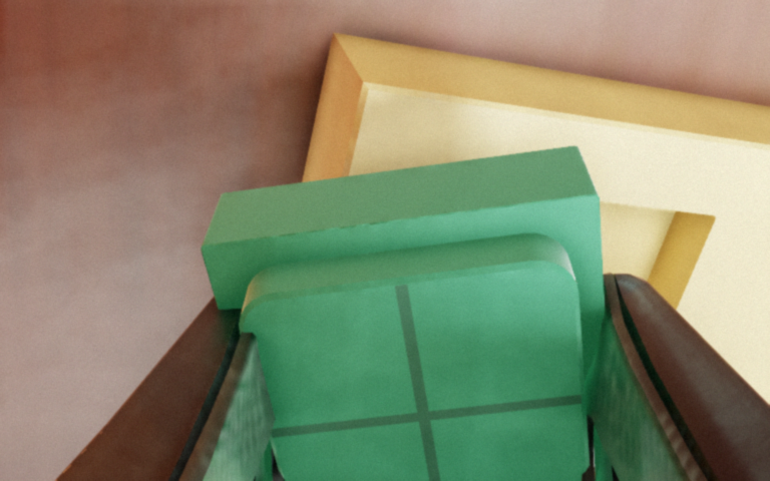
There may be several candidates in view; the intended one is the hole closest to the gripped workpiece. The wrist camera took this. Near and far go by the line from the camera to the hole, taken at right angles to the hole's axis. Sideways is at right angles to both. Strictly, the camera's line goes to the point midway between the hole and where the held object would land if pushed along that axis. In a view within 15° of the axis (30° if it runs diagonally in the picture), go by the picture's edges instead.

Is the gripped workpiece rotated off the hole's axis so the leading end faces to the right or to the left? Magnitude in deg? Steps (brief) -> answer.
Leading end at x=420, y=318
10 mm back along its center line: x=422, y=384
If it were straight, that would be at x=450, y=382
The difference has a component of 24.5 px to the left
At about 11.71 px/mm, that's 24.5 / 11.71 = 2.1 mm
Its tail end leans asin(2.1 / 10) = 12° that way, so its leading end points to the right
Final answer: 12° right
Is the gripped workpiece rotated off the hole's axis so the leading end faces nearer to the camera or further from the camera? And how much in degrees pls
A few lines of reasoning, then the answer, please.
Leading end at x=420, y=318
10 mm back along its center line: x=422, y=384
If it were straight, that would be at x=450, y=382
The difference has a component of 10.1 px nearer to the camera
At about 9.01 px/mm, that's 10.1 / 9.01 = 1.1 mm
Its tail end leans asin(1.1 / 10) = 6° that way, so its leading end points further from the camera
Final answer: 6° further
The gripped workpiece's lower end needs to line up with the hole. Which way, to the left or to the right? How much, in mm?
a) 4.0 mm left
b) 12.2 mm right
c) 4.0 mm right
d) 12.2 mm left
b
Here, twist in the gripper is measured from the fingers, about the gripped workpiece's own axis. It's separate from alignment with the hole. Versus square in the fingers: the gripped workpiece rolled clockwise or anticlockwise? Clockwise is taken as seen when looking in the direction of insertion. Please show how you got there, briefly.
Across its leading end, its midline runs from x=258, y=337 to x=587, y=298
Square in the fingers, that would run from x=255, y=319 to x=587, y=317
So it's rolled about 8° anticlockwise
Final answer: Anticlockwise
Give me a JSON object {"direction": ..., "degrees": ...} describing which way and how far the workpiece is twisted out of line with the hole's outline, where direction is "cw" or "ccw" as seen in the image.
{"direction": "ccw", "degrees": 22}
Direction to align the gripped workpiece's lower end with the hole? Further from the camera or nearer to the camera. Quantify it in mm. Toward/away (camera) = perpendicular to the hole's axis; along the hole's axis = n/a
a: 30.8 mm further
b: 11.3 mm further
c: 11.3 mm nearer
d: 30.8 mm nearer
a
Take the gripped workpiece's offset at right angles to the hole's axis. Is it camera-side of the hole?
Yes.
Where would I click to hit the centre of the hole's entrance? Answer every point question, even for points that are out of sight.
x=550, y=321
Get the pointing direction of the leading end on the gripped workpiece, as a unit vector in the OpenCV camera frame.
[0.02, -0.49, 0.87]
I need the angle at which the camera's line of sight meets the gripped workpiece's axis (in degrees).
34
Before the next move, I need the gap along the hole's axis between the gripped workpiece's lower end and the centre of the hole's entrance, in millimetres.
25.6
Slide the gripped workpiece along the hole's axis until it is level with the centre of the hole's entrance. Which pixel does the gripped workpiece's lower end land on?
x=365, y=198
